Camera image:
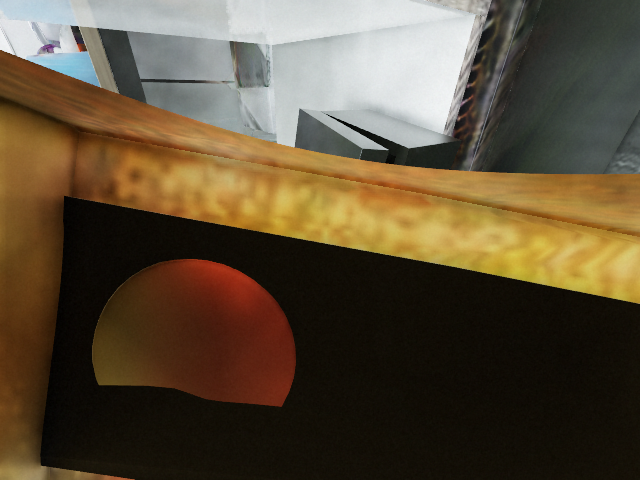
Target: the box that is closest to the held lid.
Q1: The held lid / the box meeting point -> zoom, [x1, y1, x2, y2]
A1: [230, 60, 490, 320]
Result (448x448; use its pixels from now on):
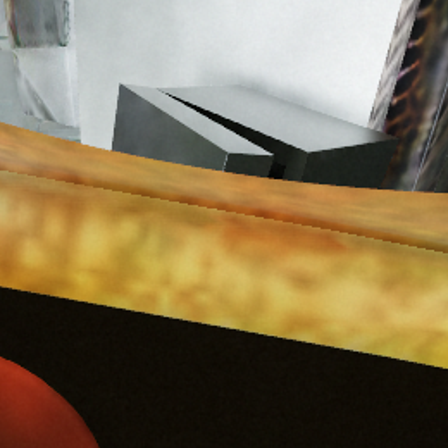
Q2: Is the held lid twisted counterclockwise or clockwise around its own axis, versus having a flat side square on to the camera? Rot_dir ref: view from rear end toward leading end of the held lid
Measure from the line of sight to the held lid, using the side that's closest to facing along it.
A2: Clockwise
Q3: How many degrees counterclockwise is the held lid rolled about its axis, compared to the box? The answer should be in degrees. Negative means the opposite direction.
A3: 0
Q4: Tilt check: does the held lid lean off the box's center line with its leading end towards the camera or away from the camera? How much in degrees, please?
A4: Towards, 5°
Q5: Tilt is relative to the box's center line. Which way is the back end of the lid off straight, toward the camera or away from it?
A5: Away from the camera, by 5°.
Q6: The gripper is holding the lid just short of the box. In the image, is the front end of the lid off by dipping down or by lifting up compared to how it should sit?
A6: down
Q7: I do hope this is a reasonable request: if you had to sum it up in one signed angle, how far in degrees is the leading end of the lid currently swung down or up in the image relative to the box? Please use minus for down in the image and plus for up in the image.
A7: -10°
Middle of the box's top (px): (201, 221)
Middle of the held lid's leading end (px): (177, 224)
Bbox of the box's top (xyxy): [139, 86, 310, 358]
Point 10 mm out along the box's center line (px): (184, 225)
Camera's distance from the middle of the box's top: 22.4 cm
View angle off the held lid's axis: 60°
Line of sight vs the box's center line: 52°
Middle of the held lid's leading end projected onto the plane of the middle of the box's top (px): (199, 219)
